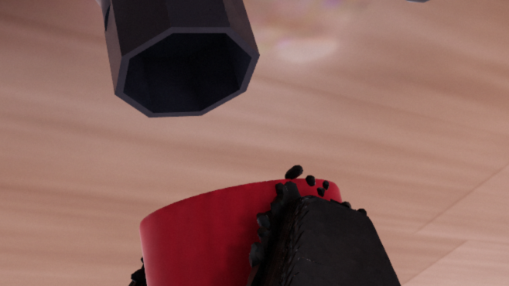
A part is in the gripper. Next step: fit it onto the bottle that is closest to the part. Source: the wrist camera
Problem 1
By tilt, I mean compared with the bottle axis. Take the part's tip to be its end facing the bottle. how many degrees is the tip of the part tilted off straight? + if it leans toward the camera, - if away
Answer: +16.3°

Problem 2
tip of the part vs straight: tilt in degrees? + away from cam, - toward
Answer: -16.3°

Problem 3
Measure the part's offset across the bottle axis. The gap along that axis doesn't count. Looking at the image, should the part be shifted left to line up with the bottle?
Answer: Yes

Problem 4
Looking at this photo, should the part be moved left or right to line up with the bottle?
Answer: It should be moved left.

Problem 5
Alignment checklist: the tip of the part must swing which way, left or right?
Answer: left

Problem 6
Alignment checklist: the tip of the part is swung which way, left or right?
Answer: right

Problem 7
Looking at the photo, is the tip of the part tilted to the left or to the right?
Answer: To the right.
